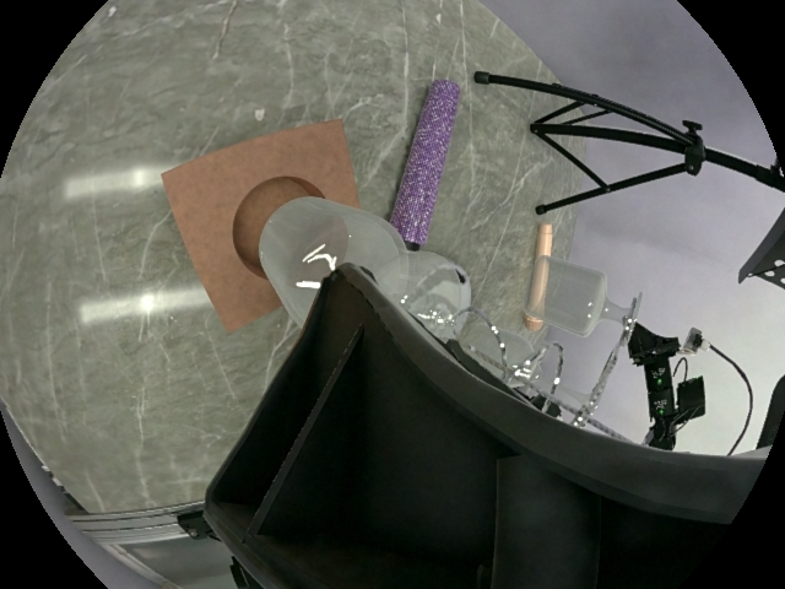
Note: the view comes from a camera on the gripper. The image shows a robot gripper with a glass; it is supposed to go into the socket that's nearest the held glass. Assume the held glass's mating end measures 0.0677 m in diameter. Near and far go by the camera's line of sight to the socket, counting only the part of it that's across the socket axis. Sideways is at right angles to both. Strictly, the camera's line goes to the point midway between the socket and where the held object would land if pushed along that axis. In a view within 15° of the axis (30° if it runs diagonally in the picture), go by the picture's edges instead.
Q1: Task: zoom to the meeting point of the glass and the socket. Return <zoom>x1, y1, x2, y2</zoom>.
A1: <zoom>150, 120, 410, 380</zoom>
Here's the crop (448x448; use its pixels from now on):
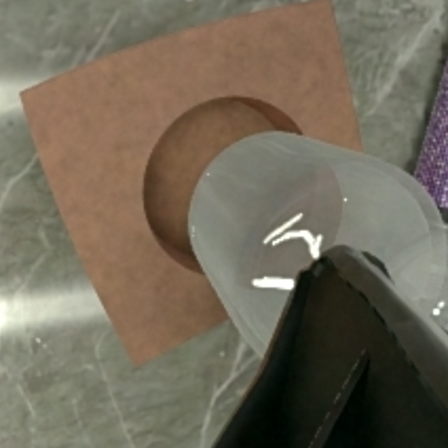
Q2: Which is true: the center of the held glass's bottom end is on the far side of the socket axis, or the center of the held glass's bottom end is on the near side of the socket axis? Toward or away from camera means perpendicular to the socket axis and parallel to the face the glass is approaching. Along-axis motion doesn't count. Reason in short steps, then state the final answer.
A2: Leading end at (271,216), socket at (233,188)
Gap along the axis ≈ 3.6 mm
Pushed straight in, it lands at (268,214)
Its miss has a component of 43.1 px to the far side
Scale that way ≈ 2.33 px/mm
Offset = 43.1 / 2.33 = 18.5 mm
Final answer: far side
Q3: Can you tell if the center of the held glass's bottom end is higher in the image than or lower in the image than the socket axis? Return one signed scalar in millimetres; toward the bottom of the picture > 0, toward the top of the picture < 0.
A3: 2.5
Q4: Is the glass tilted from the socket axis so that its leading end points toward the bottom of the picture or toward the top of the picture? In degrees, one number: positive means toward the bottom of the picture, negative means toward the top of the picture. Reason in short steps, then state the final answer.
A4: Leading end at (271,216)
30 mm back along its center line: (299,237)
If it were straight, that would be at (301,232)
The difference has a component of 5.3 px toward the bottom of the picture
At about 2.91 px/mm, that's 5.3 / 2.91 = 1.8 mm
Its back end leans asin(1.8 / 30) = 3° that way, so its leading end points toward the top of the picture
Final answer: -3
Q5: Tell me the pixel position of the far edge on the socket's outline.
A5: (304,227)
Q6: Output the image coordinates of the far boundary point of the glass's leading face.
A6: (334,249)
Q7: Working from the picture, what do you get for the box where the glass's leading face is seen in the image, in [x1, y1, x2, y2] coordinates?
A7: [188, 132, 346, 295]
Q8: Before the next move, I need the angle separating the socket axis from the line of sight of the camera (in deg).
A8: 18°
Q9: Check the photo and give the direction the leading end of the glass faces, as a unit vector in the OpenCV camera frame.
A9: [-0.57, -0.39, 0.72]
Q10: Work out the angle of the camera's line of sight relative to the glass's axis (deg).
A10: 24°
